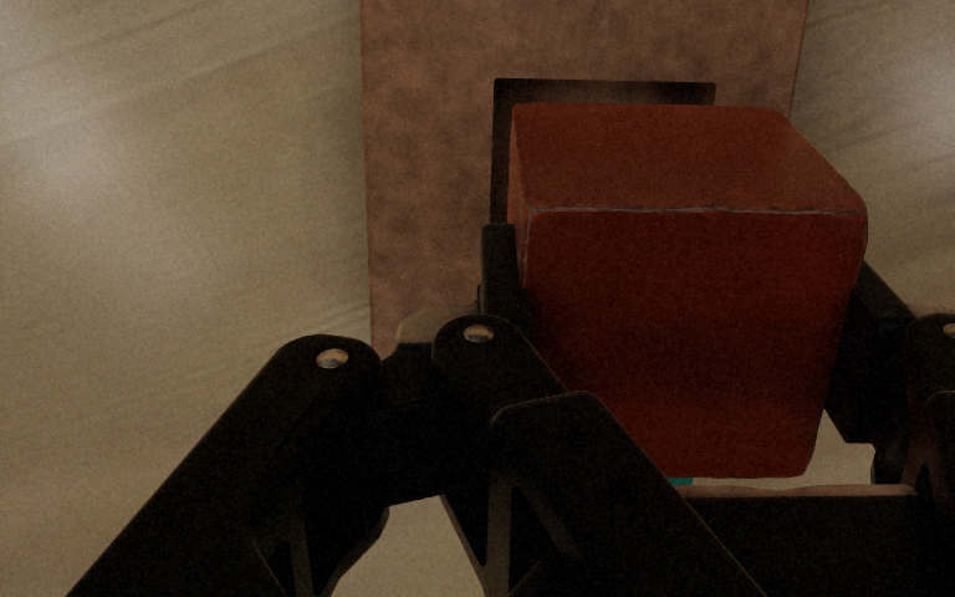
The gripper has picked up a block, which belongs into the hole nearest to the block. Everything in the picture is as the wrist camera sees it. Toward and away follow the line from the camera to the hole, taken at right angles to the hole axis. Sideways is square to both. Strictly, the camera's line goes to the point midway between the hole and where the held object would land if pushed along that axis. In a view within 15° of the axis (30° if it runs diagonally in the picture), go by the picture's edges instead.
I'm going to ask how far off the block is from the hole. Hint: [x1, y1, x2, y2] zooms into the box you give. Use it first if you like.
[380, 0, 860, 480]
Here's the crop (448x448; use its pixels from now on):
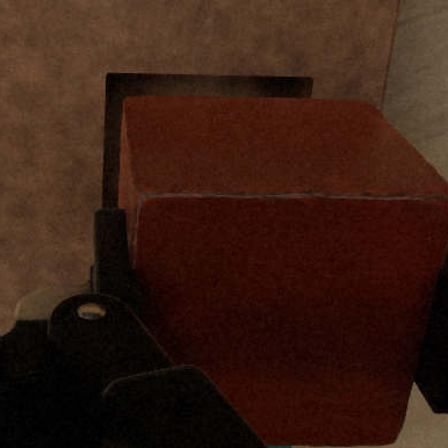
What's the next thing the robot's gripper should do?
Tilt the block's rear end 4° to the near side, pivoting on its leading end. Shift the block 4 mm left and 3 mm to the far side. Then slide it straight in.
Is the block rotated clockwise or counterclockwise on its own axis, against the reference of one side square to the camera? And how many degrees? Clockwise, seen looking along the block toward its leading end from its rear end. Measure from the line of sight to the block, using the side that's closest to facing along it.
Clockwise, 24°
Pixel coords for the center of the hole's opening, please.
(201, 173)
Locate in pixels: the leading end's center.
(233, 207)
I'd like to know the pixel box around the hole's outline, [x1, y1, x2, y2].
[100, 72, 314, 264]
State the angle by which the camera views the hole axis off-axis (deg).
20°
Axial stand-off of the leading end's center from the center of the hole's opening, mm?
38 mm
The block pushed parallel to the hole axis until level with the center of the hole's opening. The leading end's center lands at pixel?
(212, 155)
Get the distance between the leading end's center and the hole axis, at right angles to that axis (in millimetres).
5 mm
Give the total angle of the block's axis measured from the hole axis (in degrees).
4°
